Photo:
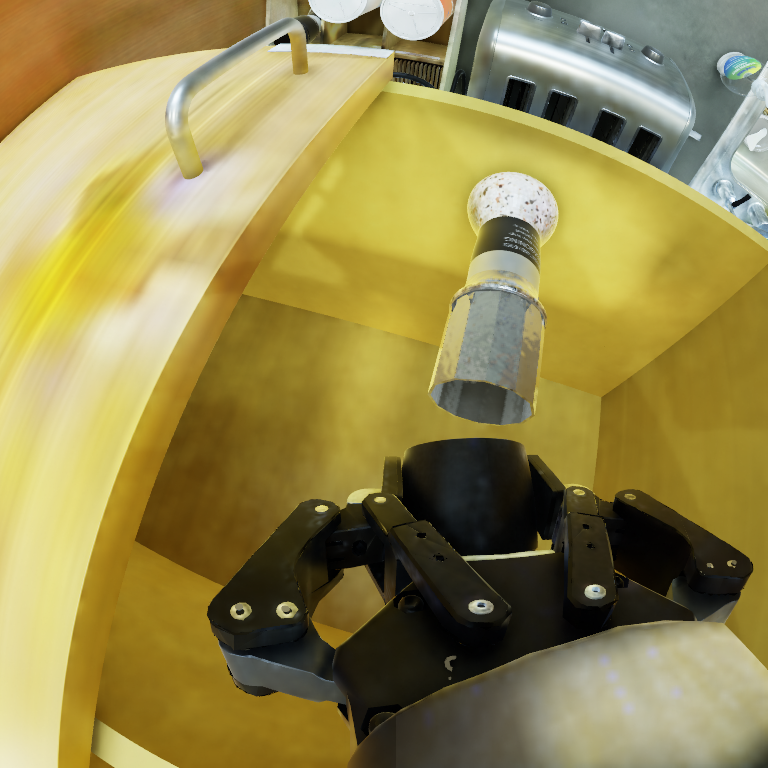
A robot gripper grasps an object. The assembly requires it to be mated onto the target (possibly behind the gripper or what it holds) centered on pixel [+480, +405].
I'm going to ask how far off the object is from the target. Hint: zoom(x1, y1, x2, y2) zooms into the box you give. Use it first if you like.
zoom(350, 320, 640, 610)
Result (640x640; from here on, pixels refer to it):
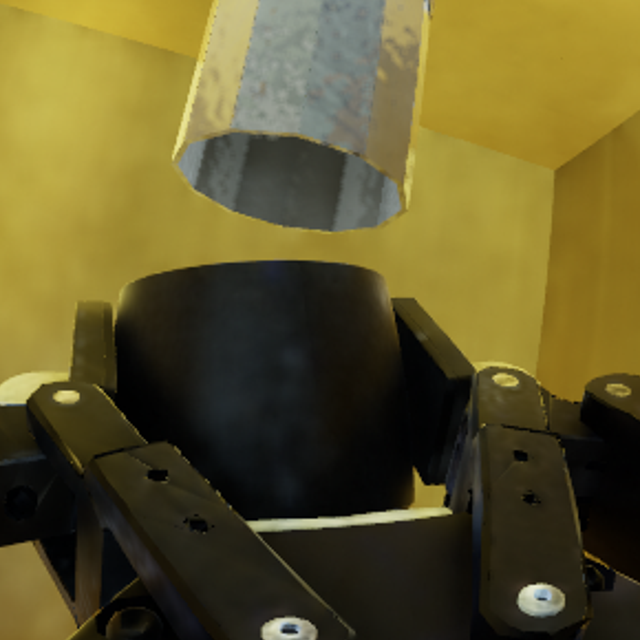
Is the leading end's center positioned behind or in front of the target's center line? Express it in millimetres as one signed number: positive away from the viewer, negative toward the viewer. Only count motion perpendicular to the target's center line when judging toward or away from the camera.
-5.1
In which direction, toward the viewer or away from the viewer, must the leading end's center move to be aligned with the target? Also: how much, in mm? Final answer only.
away, 5.1 mm
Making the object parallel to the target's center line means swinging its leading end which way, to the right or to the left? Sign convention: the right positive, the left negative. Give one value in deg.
+15
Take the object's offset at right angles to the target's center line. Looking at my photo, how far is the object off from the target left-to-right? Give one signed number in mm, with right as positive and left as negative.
-2.6 mm
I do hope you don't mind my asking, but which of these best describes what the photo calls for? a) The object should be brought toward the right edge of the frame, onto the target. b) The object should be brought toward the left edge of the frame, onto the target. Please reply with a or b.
a
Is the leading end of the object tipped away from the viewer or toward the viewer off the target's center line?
toward
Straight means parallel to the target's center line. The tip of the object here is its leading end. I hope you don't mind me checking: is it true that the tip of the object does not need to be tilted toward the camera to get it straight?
Yes
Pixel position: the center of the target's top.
(288, 187)
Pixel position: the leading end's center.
(253, 287)
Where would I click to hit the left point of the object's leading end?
(120, 292)
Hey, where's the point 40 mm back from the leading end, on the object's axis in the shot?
(257, 498)
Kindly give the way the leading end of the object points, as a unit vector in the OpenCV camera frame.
[0.01, -0.94, 0.35]
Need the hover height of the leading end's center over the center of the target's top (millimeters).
23.9 mm
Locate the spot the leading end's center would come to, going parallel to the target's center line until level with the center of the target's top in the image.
(278, 175)
